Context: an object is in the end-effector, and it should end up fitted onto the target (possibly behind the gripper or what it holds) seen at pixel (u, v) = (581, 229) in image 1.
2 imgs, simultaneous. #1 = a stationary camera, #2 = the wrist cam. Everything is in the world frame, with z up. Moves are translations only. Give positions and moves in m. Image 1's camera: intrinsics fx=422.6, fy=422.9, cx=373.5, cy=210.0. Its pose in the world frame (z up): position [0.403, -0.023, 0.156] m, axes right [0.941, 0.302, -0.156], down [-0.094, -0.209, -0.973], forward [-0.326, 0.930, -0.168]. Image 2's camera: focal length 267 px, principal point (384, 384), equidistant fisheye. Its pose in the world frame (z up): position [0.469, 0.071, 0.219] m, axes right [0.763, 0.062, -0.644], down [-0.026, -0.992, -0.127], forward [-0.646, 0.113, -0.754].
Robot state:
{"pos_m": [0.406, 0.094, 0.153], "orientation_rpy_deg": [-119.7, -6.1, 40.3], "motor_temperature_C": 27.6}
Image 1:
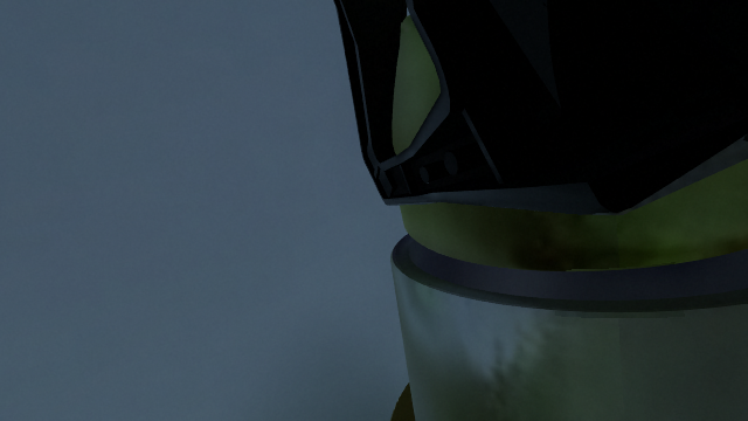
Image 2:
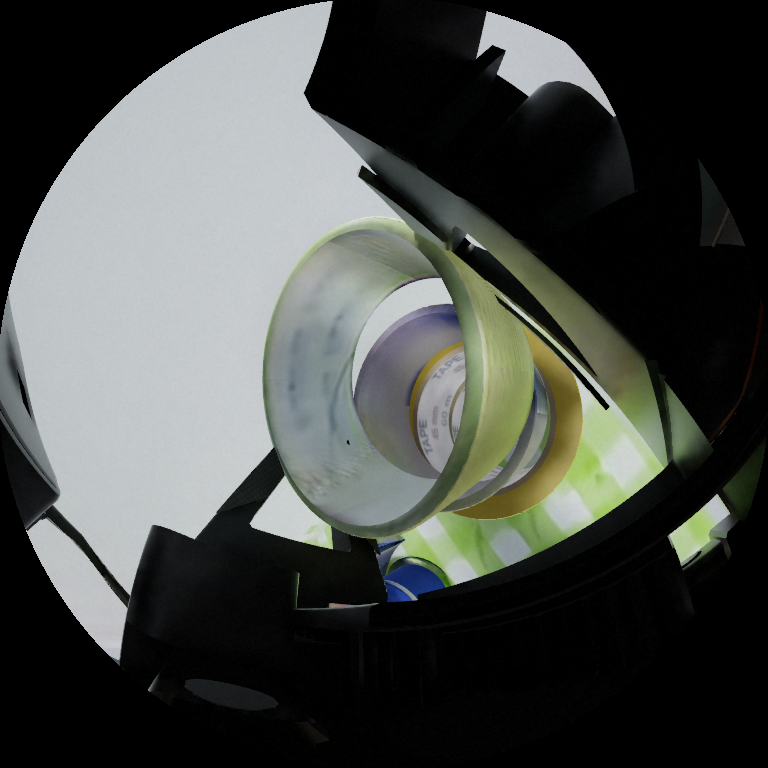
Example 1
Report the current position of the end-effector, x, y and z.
[0.406, 0.094, 0.153]

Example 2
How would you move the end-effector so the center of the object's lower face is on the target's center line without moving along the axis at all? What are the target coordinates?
[0.405, 0.084, 0.153]
